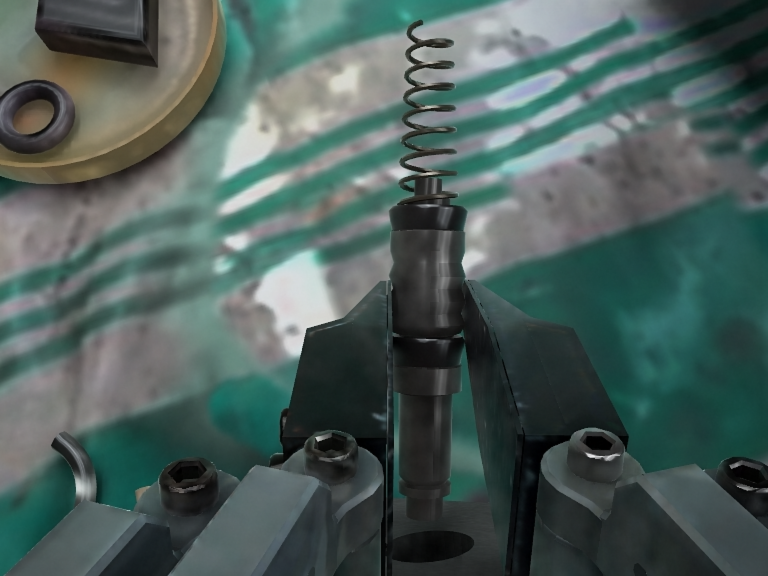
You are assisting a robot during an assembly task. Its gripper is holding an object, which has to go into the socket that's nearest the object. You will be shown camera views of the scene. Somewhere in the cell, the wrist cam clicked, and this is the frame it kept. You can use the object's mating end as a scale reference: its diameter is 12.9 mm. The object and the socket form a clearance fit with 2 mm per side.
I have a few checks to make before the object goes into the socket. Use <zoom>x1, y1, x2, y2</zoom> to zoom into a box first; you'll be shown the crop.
<zoom>260, 196, 640, 576</zoom>
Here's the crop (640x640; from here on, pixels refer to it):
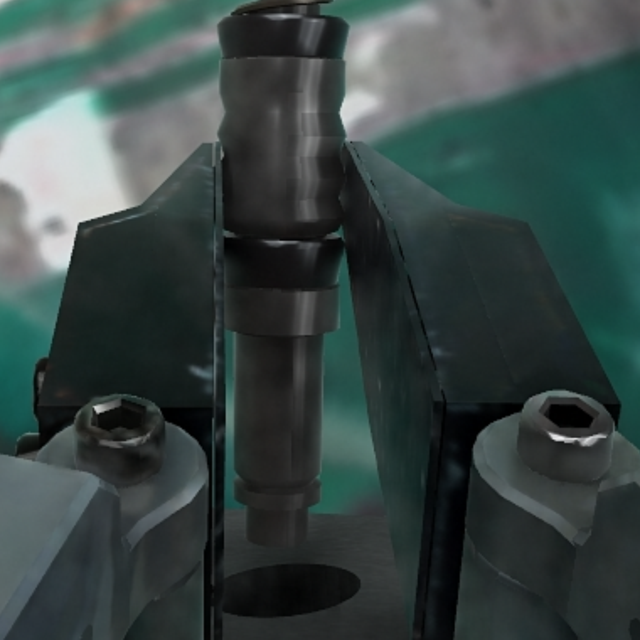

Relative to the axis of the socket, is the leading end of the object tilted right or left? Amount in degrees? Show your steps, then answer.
Leading end at [276, 536]
50 mm back along its center line: [282, 75]
If it were straight, that would be at [229, 78]
The difference has a component of 52.4 px right
At about 9.24 px/mm, that's 52.4 / 9.24 = 5.7 mm
Its back end leans asin(5.7 / 50) = 7° that way, so its leading end points left
=> left, 7°

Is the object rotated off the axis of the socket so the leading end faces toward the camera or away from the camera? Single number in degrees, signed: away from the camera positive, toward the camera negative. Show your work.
If it were straight, the object would be seen about 74° from end-on
It's seen about 71° from end-on
Its back end leans 74 - 71 = 3° toward the camera, so its leading end points away from the camera
=> 3

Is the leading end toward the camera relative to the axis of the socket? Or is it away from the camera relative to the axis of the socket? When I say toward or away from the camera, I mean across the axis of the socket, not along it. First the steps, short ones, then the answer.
Leading end at [276, 536], socket at [283, 588]
Gap along the axis ≈ 6.2 mm
Pushed straight in, it lands at [282, 594]
Its miss has a component of 5.4 px toward the camera
Scale that way ≈ 3.1 px/mm
Offset = 5.4 / 3.1 = 1.7 mm
=> toward
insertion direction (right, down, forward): [0.10, 0.99, -0.02]
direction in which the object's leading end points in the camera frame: [-0.01, 1.00, 0.03]
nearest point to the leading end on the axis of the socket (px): [277, 532]
